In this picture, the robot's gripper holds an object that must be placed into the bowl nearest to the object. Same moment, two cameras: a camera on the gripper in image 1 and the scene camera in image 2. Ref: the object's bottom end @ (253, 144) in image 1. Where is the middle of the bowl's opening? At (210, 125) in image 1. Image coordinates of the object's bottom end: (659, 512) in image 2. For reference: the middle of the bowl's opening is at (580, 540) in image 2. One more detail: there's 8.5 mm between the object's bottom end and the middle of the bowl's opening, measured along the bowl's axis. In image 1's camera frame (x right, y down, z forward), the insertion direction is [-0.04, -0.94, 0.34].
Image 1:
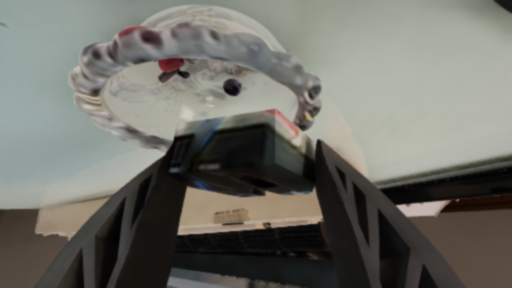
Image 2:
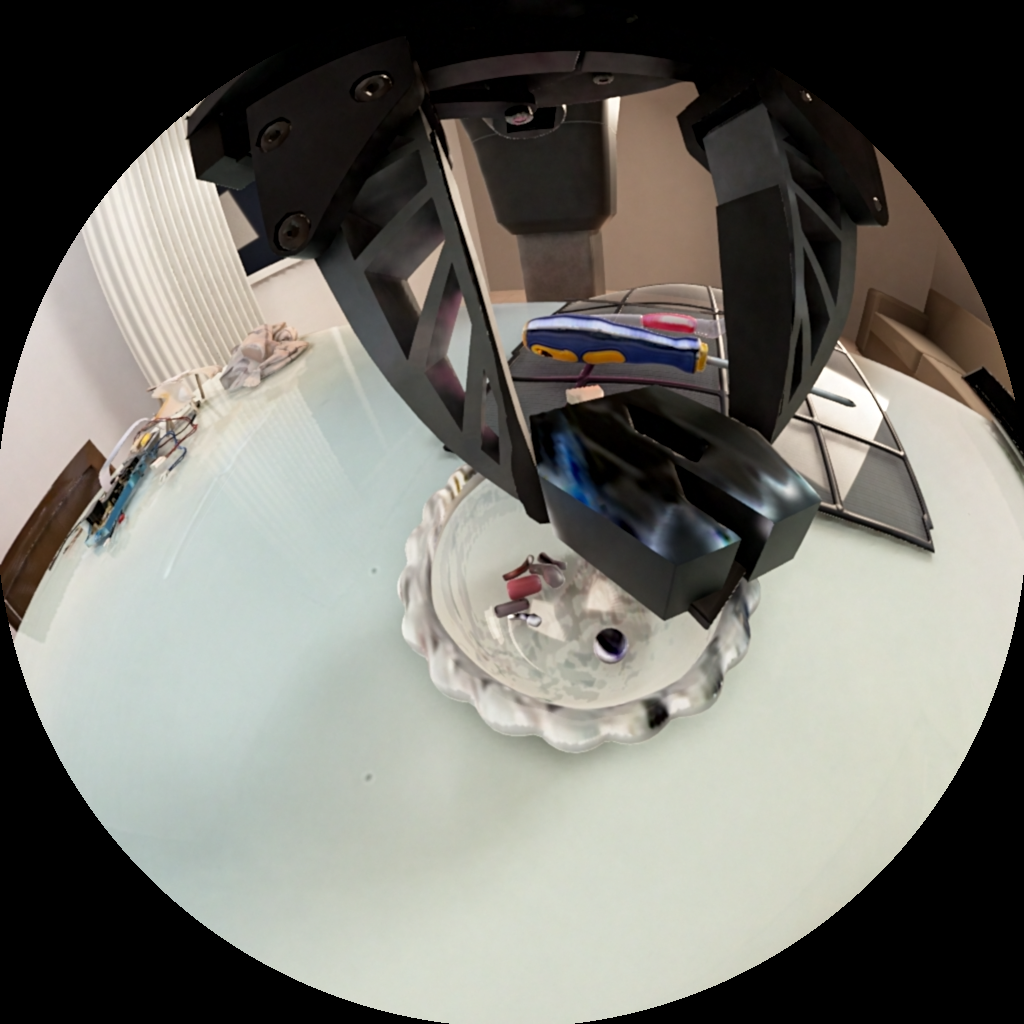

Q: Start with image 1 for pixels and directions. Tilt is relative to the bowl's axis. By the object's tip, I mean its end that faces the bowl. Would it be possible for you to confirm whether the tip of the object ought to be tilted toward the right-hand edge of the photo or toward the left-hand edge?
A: It ought to be tilted toward the left-hand edge.
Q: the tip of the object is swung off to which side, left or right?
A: right
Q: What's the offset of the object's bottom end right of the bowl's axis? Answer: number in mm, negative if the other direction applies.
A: 17.3
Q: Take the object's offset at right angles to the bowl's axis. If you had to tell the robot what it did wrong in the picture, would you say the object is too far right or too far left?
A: I'd say it's too far right.
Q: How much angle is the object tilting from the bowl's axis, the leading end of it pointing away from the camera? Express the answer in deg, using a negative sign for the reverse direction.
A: 3
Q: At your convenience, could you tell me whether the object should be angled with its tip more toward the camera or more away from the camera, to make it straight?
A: Toward
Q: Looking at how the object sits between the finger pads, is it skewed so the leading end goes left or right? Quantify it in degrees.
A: 0 deg
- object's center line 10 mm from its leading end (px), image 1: (253, 168)
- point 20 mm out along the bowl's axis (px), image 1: (208, 174)
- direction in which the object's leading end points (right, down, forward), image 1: [0.00, -0.92, 0.39]
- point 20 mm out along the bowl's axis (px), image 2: (579, 477)
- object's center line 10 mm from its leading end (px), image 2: (664, 477)
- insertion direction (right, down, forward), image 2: [0.15, 0.65, 0.74]
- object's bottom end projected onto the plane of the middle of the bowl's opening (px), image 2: (653, 536)
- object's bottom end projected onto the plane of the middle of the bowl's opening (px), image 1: (252, 125)
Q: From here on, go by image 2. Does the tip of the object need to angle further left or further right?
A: Further left
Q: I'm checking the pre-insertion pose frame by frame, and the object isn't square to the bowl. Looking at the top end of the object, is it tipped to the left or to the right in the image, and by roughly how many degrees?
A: To the left, about 3°
